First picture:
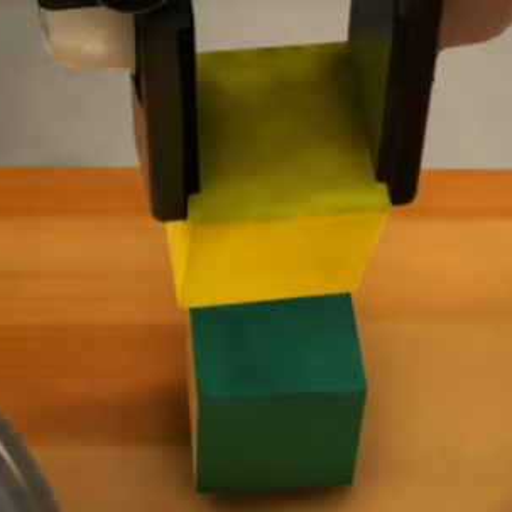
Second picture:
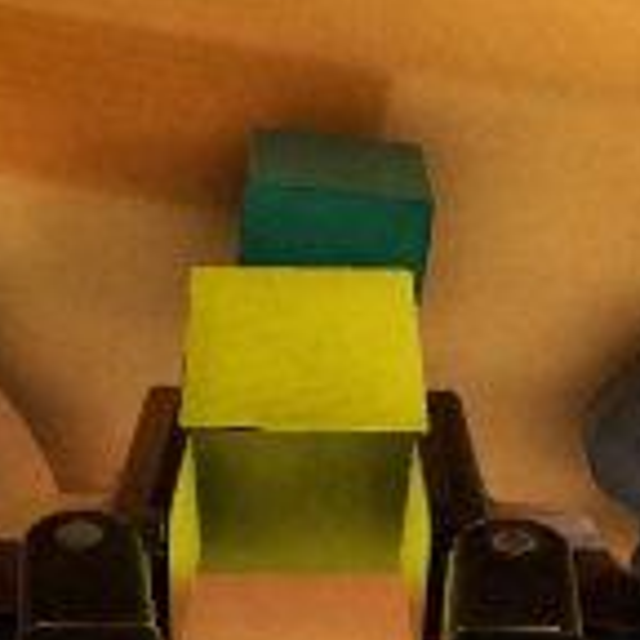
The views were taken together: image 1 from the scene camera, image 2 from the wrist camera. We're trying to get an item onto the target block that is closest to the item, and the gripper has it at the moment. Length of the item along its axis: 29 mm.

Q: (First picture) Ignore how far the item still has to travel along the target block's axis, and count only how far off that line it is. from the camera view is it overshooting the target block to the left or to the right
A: to the left
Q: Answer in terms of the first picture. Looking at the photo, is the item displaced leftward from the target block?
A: Yes
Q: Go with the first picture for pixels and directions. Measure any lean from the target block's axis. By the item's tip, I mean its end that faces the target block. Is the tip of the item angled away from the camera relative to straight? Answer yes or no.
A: yes
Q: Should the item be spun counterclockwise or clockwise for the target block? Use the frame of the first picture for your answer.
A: Clockwise
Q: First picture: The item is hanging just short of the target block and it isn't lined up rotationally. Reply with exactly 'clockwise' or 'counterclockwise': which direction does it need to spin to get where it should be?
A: clockwise
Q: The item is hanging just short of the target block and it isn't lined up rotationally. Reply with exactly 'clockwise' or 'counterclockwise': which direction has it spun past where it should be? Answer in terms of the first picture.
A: counterclockwise
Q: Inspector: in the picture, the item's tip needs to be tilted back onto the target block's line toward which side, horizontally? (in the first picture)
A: Right
